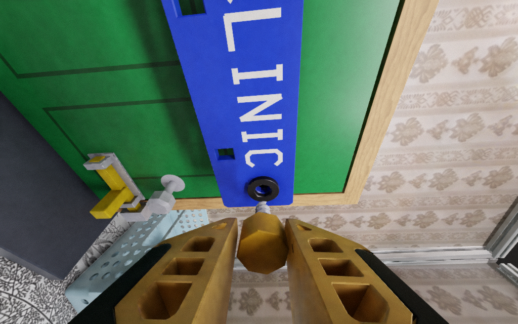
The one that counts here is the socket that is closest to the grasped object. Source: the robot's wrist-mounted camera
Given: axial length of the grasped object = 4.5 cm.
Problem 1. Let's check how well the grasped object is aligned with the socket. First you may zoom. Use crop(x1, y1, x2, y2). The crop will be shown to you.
crop(200, 160, 320, 280)
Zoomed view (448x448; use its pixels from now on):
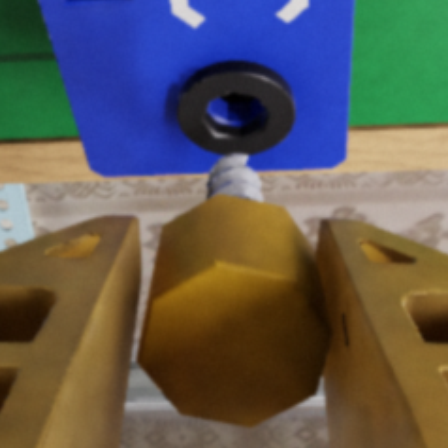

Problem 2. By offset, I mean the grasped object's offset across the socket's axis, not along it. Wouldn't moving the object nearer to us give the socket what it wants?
Yes

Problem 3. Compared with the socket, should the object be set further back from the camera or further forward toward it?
Further forward

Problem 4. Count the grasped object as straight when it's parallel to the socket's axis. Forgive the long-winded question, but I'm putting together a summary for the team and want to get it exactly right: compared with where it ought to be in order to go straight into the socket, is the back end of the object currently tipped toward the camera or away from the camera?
Toward

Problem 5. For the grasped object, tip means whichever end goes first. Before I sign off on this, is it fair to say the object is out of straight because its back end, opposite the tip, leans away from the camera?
No

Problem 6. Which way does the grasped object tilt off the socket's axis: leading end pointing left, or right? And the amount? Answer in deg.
0 deg

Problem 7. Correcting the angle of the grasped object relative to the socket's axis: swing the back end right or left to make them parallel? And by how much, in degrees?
0 deg

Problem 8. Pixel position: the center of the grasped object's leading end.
(234, 173)

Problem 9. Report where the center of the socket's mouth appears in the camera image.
(236, 117)

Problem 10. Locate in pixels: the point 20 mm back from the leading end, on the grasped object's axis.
(234, 234)

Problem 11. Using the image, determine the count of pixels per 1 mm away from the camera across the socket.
3.5

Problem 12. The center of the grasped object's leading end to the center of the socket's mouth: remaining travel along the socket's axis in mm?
9.3 mm

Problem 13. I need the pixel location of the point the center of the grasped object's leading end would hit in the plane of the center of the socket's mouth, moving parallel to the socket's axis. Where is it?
(234, 137)

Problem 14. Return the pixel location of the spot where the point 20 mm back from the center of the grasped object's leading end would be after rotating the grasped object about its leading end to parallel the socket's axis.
(233, 268)
